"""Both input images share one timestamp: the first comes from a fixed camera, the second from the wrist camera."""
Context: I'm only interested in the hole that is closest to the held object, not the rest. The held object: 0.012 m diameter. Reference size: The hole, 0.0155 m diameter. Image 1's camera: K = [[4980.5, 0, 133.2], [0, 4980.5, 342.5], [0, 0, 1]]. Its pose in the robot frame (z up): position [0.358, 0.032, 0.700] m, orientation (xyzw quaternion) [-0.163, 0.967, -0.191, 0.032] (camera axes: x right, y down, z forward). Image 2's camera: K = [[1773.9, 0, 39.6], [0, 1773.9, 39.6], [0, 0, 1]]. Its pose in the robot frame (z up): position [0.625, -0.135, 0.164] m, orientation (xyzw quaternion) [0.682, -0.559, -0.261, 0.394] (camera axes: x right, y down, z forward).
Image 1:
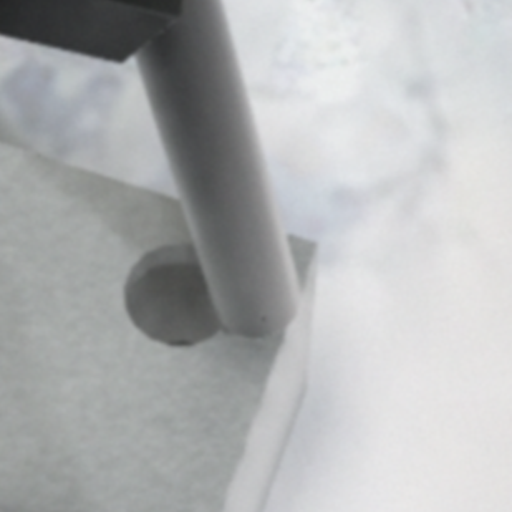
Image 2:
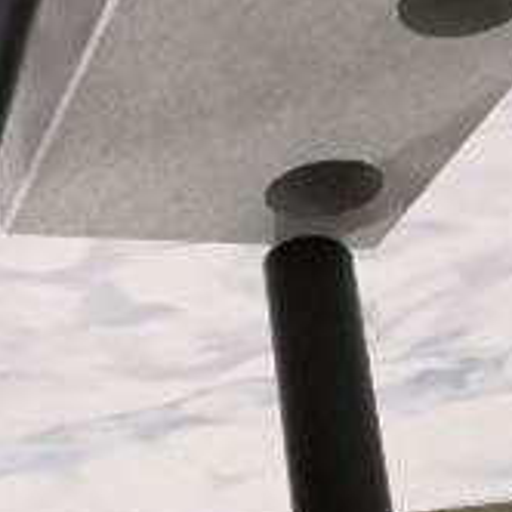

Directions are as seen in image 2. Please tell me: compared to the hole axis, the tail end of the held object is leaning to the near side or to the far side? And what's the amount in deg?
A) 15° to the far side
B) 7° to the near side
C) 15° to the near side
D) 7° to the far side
B
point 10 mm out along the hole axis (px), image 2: x=337, y=258
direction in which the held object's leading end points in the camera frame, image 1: [0.12, 0.33, 0.94]
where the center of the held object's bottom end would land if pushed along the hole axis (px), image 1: x=257, y=311
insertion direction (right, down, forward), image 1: [0.00, 0.38, 0.92]
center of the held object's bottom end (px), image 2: x=306, y=258
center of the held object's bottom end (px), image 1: x=258, y=299
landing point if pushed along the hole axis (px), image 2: x=301, y=230
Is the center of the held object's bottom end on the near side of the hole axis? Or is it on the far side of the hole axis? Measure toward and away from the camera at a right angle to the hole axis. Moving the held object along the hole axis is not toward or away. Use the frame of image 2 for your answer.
far side
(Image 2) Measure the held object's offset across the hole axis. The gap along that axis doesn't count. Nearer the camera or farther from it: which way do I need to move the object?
Nearer the camera.
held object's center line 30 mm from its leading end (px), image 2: x=335, y=464
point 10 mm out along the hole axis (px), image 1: x=180, y=266
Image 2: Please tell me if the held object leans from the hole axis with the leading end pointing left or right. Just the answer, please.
right
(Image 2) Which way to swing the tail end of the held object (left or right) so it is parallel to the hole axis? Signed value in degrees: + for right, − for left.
2
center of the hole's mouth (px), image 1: x=179, y=294
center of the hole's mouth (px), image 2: x=324, y=189
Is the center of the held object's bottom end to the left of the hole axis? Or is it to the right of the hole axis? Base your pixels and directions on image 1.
right
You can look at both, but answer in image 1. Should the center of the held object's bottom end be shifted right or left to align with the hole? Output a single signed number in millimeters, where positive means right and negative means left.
-11.0
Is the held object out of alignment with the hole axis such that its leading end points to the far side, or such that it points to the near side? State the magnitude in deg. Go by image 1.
far side, 3°
